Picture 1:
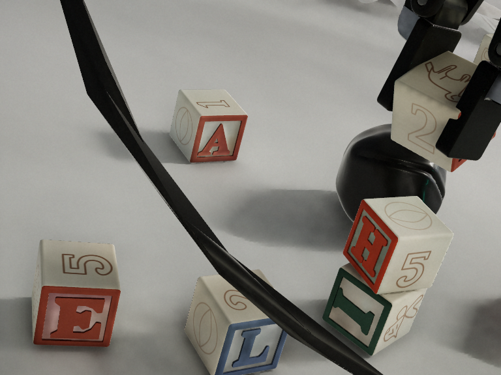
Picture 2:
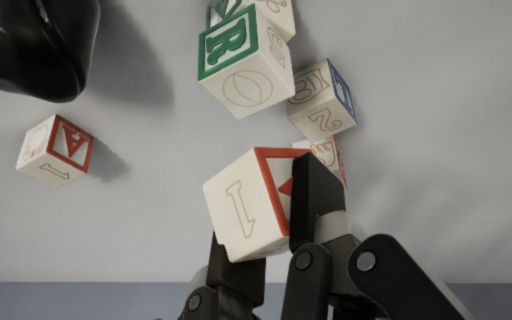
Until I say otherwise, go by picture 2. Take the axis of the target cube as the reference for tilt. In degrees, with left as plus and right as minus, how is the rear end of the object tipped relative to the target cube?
-14°

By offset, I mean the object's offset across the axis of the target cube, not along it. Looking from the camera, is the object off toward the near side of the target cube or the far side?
Near side

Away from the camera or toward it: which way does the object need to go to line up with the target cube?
away

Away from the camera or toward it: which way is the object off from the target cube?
toward

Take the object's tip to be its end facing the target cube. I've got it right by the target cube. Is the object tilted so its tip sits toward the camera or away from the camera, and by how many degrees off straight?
Tip toward the camera, 16°

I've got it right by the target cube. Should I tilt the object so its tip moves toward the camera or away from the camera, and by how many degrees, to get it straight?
Tip away from the camera, 16°

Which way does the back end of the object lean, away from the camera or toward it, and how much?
Away from the camera, 16 degrees.

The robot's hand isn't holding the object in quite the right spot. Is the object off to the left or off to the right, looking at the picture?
It's off to the right.

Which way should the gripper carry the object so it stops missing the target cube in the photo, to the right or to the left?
It should carry it to the left.
